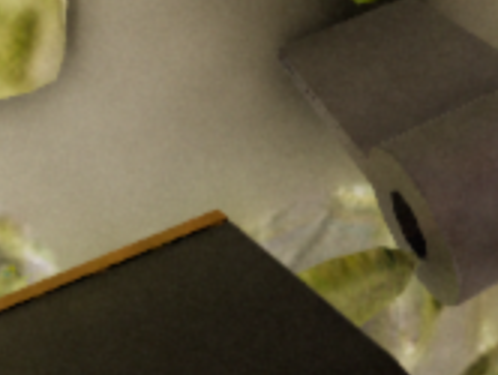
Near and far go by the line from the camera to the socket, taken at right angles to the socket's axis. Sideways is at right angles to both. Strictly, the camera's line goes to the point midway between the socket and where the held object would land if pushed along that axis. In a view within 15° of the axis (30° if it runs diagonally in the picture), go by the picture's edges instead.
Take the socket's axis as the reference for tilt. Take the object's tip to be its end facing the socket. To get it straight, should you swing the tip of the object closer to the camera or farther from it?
farther

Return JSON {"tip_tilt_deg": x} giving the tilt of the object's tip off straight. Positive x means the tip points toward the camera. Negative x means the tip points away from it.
{"tip_tilt_deg": 5}

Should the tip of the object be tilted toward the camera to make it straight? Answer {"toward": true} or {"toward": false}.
{"toward": false}

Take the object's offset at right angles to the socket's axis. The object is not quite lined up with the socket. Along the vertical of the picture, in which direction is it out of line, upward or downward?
Downward

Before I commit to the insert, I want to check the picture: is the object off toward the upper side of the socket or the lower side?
It's off toward the lower side in the picture.

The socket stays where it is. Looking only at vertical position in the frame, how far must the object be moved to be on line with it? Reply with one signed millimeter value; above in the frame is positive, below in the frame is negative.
+5 mm
